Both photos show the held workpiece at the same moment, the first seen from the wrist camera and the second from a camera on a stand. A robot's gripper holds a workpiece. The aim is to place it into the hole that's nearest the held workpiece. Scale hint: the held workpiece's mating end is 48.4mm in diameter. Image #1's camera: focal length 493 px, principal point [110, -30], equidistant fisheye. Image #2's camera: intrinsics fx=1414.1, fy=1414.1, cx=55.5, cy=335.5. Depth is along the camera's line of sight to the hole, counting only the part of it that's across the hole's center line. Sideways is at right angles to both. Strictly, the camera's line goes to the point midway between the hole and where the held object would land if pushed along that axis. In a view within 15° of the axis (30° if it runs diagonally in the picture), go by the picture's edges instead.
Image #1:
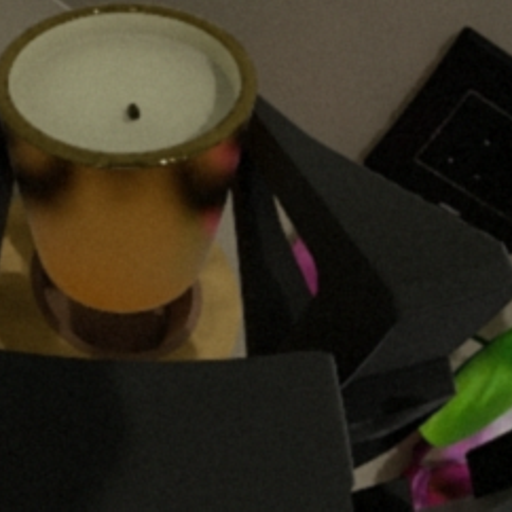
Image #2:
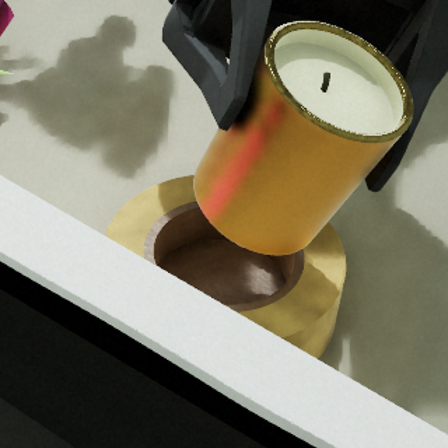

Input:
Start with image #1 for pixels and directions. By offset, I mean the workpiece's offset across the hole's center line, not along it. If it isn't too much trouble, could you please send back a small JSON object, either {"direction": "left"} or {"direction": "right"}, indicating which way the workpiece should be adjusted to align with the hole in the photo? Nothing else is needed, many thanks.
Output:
{"direction": "right"}
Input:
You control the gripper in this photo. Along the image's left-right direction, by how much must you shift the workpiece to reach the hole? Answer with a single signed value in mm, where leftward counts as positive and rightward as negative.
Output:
-6.6 mm
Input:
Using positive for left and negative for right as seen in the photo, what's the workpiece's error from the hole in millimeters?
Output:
+6.6 mm
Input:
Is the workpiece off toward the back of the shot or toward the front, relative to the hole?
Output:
Toward the front
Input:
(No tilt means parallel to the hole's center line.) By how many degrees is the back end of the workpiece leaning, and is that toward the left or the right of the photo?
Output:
17.9°, toward the left.
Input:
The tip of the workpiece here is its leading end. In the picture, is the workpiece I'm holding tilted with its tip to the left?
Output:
No
